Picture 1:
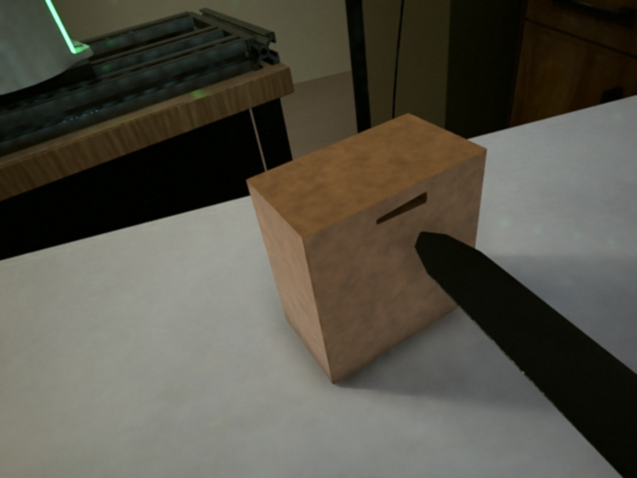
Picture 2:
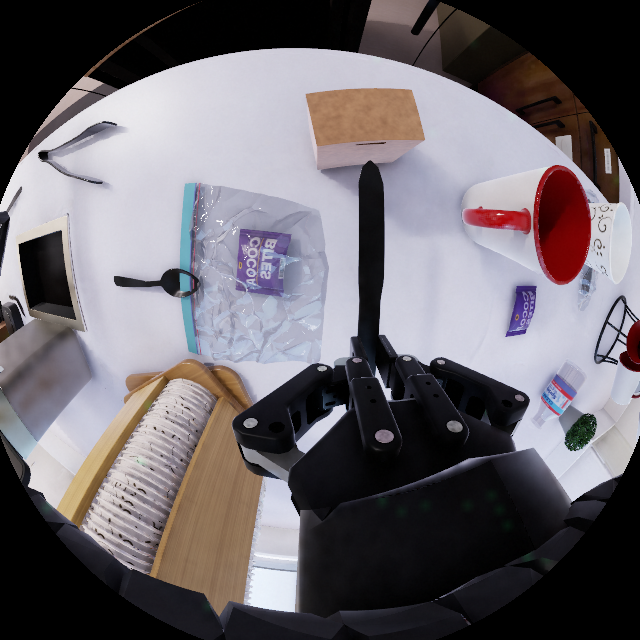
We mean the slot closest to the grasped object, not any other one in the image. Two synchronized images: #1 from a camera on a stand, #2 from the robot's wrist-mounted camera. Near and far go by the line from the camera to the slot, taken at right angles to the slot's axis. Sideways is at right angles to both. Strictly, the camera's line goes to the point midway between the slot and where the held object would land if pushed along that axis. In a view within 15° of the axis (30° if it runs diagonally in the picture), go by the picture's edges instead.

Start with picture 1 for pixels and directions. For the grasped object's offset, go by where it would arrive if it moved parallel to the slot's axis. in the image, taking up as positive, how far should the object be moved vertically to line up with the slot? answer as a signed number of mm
+2 mm
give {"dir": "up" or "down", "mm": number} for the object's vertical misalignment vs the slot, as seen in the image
{"dir": "down", "mm": 2}
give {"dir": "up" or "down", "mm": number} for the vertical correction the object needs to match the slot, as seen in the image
{"dir": "up", "mm": 2}
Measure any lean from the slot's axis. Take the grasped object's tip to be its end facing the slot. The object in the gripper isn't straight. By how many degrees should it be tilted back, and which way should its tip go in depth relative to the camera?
9°, tip toward the camera
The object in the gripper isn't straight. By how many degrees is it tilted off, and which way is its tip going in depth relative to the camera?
9°, tip away from the camera
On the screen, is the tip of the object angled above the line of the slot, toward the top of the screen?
Yes
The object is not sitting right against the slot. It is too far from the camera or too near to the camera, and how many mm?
Too near to the camera, by 1 mm.
